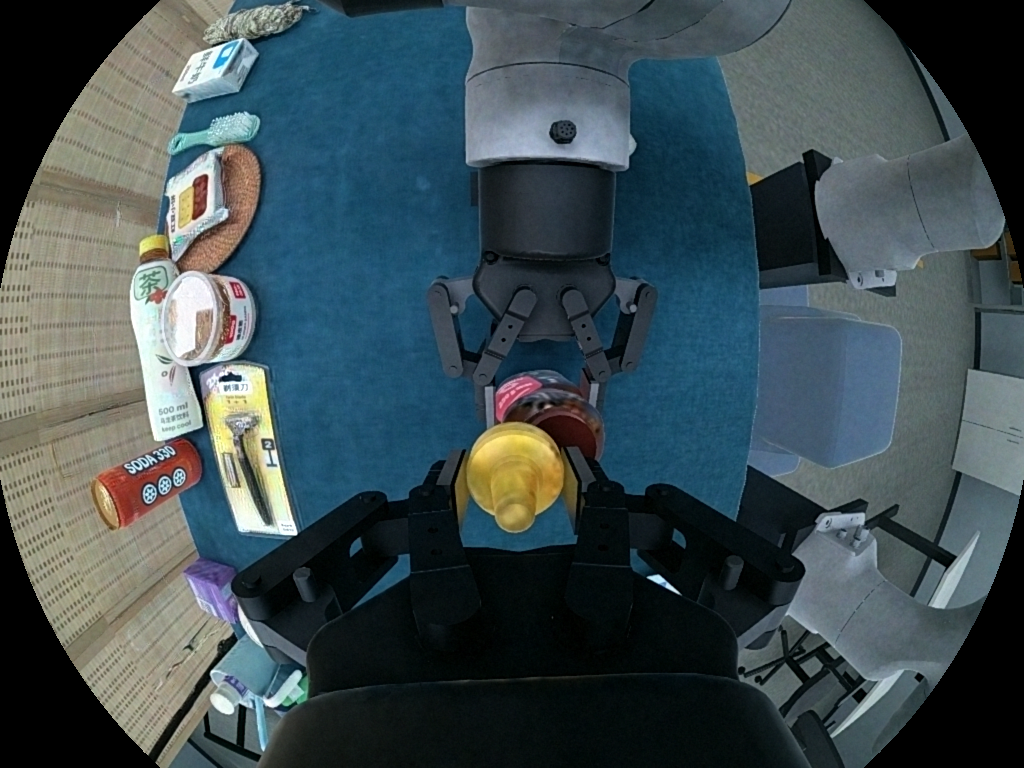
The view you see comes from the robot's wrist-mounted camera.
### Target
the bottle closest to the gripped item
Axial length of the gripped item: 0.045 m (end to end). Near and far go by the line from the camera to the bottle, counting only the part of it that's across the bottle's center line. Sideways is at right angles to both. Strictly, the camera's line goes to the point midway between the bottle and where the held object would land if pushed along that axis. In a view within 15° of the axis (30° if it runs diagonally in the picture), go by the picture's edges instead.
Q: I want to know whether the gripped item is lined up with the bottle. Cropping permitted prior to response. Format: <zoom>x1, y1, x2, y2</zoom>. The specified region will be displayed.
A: <zoom>400, 330, 650, 580</zoom>
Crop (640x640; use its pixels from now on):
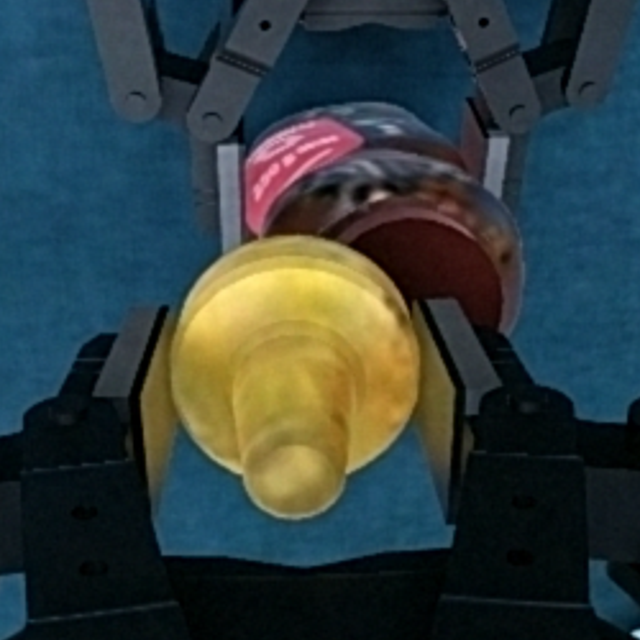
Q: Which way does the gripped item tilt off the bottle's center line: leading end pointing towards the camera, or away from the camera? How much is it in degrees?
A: away, 1.4 degrees
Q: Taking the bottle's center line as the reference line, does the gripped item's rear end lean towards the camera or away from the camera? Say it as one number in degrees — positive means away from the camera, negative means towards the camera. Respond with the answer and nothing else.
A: -1.4
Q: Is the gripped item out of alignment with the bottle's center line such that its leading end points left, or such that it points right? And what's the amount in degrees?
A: right, 3.1 degrees
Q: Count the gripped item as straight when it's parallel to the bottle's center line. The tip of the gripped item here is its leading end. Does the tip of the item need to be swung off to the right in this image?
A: No.
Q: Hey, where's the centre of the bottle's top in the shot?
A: [411, 310]
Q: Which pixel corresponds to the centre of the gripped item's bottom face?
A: [294, 347]
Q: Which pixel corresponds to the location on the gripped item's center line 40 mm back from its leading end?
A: [296, 451]
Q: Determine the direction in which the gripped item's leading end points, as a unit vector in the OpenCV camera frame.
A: [0.00, -0.14, 0.99]
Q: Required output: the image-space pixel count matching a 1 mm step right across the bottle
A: 5.2
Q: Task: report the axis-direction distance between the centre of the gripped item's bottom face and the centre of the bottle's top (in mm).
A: 12 mm
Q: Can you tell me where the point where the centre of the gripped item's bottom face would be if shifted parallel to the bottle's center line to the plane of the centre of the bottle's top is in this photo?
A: [290, 323]
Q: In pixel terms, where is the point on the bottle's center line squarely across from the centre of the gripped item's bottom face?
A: [424, 333]
